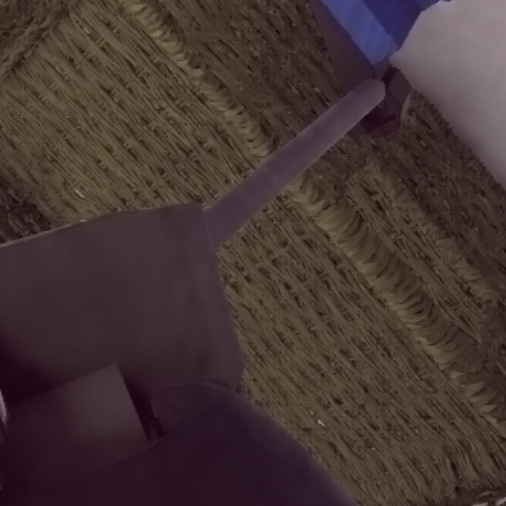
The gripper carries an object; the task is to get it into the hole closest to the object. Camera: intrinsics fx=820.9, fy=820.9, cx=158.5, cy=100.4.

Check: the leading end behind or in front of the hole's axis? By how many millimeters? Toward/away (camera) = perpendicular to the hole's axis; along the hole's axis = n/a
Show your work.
Leading end at [378, 85], hole at [371, 111]
Gap along the axis ≈ 3.2 mm
Pushed straight in, it lands at [381, 80]
Its miss has a component of 32.8 px toward the viewer
Scale that way ≈ 3.65 px/mm
Offset = 32.8 / 3.65 = 9.0 mm
Answer: 9.0 mm in front

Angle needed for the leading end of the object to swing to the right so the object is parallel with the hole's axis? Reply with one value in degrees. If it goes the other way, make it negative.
-8

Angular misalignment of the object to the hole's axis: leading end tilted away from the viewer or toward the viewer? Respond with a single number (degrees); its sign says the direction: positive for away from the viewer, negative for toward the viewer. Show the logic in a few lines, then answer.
Leading end at [378, 85]
50 mm back along its center line: [287, 164]
If it were straight, that would be at [312, 201]
The difference has a component of 17.3 px toward the viewer
At about 4.25 px/mm, that's 17.3 / 4.25 = 4.1 mm
Its tail end leans asin(4.1 / 50) = 5° that way, so its leading end points away from the viewer
Answer: +5

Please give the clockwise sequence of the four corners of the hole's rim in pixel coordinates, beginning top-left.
[349, 106], [374, 92], [393, 117], [368, 130]

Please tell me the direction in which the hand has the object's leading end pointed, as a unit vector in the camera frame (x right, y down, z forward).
[0.55, -0.31, 0.78]

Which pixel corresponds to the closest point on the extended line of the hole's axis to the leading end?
[368, 117]
